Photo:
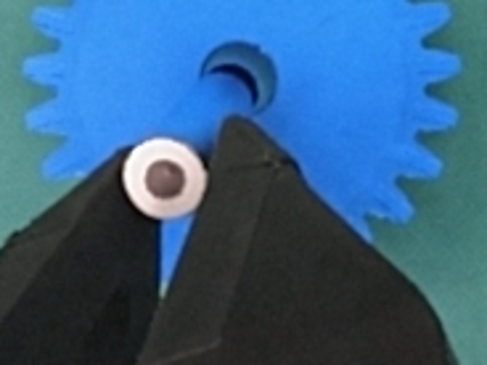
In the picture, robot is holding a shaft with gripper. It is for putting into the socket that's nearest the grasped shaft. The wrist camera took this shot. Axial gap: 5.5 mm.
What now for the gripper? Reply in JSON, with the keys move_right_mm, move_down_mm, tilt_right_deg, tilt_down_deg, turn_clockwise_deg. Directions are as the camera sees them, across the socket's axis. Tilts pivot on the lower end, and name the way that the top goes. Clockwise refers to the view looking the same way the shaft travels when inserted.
{"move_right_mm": 3.7, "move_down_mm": -4.9, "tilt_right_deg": 10, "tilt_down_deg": -14, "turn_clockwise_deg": 0}
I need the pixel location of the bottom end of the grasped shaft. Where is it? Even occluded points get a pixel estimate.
(220, 104)
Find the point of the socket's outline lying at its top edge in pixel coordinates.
(238, 42)
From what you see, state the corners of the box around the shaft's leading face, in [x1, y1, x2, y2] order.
[187, 72, 253, 136]
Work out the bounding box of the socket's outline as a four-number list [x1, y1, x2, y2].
[202, 42, 275, 115]
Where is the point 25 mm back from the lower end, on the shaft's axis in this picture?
(196, 136)
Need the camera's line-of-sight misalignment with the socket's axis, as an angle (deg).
5
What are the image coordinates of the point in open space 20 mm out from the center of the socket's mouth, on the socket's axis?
(245, 71)
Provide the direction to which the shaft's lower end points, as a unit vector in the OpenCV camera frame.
[0.24, -0.24, 0.94]
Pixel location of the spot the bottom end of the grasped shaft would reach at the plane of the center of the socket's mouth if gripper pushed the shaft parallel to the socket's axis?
(219, 106)
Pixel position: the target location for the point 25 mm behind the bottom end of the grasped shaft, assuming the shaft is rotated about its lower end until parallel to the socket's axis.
(225, 97)
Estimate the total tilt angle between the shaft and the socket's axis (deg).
18
